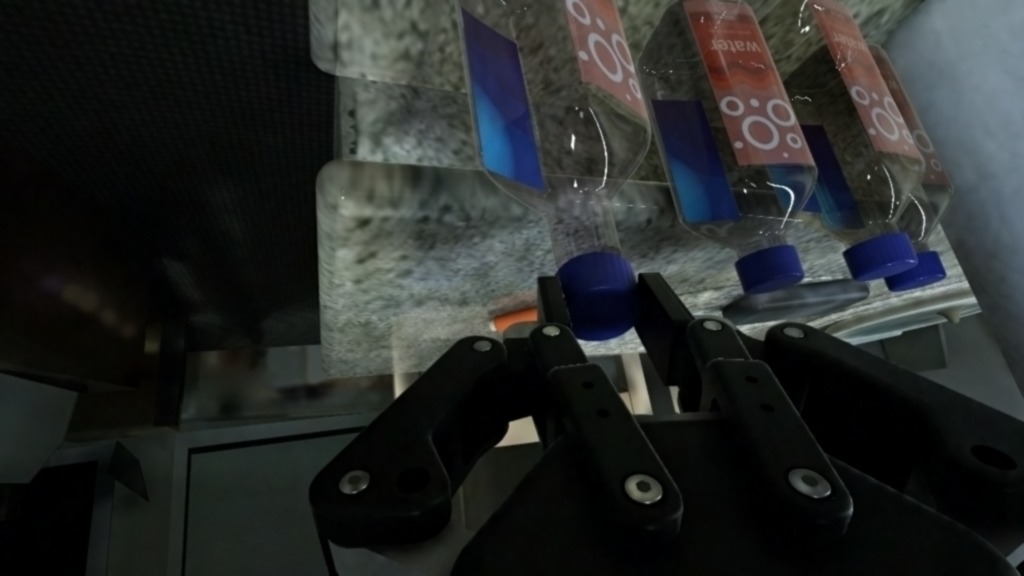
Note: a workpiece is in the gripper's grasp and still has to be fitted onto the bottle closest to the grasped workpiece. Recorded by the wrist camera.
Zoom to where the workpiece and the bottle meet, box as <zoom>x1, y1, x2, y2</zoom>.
<zoom>540, 230, 670, 360</zoom>
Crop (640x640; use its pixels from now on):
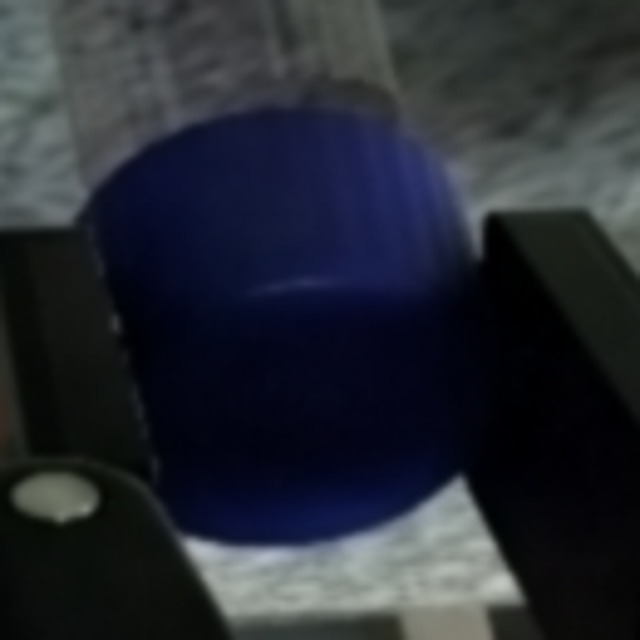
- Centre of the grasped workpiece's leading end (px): (262, 262)
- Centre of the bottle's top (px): (237, 146)
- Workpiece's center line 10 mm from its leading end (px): (282, 356)
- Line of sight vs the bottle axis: 70 deg
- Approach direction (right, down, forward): [-0.15, -0.94, 0.32]
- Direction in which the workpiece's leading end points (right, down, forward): [-0.03, -0.70, 0.72]
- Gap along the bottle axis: 10.6 mm
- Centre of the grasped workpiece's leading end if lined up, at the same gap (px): (264, 272)
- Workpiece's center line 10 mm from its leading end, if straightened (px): (289, 386)
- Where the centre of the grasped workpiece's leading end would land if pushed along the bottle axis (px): (235, 134)
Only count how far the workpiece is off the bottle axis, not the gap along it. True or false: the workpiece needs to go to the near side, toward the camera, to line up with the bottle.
False
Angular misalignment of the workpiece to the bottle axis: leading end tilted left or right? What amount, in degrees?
0 deg
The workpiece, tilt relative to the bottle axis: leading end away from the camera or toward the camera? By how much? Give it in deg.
28 deg away
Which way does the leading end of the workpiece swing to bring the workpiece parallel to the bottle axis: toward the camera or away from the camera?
Toward
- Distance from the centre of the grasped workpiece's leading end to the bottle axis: 2.7 mm
